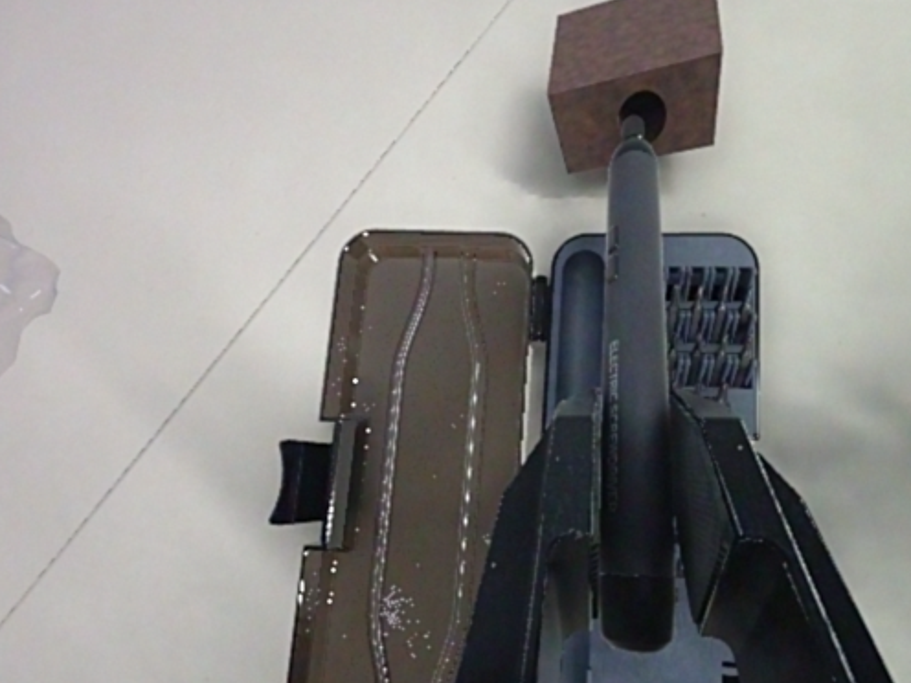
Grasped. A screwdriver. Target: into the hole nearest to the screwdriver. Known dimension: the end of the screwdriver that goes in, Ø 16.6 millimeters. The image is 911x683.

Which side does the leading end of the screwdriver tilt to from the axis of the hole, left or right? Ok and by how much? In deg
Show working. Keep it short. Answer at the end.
Leading end at (632, 126)
50 mm back along its center line: (633, 237)
If it were straight, that would be at (631, 237)
The difference has a component of 2.6 px right
At about 3.41 px/mm, that's 2.6 / 3.41 = 0.8 mm
Its back end leans asin(0.8 / 50) = 1° that way, so its leading end points left
=> 1° left

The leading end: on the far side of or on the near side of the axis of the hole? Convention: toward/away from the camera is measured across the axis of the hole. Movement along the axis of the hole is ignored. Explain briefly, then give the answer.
Leading end at (632, 126), hole at (641, 119)
Gap along the axis ≈ 9.9 mm
Pushed straight in, it lands at (633, 107)
Its miss has a component of 12.9 px to the near side
Scale that way ≈ 3.17 px/mm
Offset = 12.9 / 3.17 = 4.1 mm
=> near side
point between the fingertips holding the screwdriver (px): (634, 395)
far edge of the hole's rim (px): (641, 145)
